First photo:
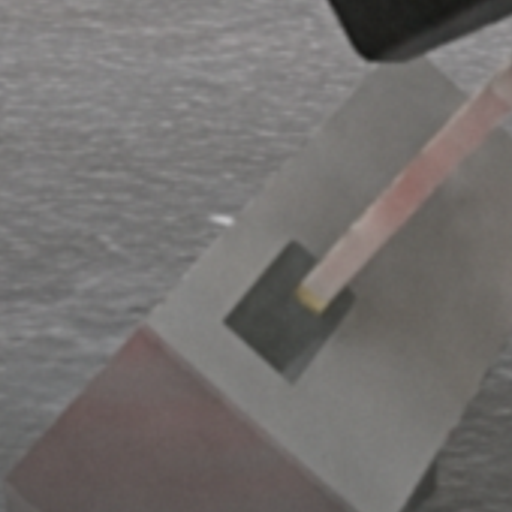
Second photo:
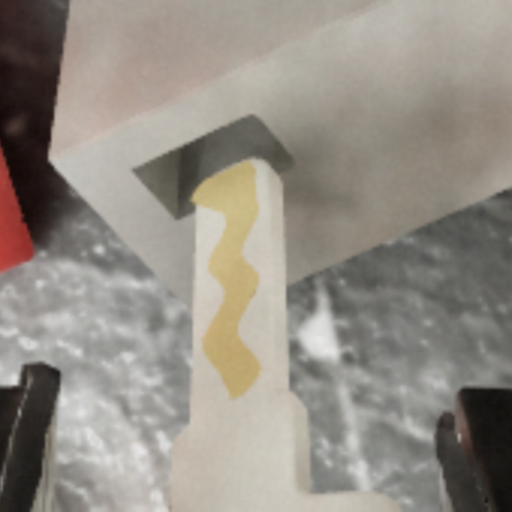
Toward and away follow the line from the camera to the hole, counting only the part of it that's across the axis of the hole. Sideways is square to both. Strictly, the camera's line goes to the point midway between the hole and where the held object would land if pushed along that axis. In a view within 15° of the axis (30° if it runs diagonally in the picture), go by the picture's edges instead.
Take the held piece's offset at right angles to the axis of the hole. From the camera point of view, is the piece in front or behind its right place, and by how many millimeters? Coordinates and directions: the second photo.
In front, 0.7 mm
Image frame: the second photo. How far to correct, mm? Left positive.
1.8 mm
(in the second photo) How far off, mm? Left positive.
-1.8 mm
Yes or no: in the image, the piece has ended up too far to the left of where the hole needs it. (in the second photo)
No
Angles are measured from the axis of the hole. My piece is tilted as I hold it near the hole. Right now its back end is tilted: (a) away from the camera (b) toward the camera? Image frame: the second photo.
b
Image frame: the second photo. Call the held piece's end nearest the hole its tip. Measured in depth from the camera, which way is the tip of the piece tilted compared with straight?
Away from the camera
